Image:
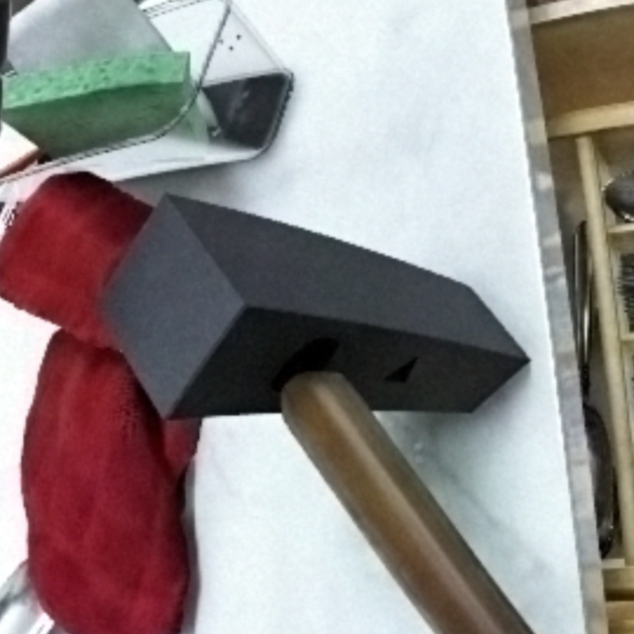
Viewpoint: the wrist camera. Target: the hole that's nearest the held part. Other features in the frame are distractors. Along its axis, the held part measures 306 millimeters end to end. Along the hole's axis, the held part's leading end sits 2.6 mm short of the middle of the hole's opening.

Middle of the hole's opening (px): (305,365)
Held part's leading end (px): (303,385)
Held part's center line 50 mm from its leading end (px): (428,557)
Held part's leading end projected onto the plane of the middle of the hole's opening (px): (297,377)
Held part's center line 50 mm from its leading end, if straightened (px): (428,556)
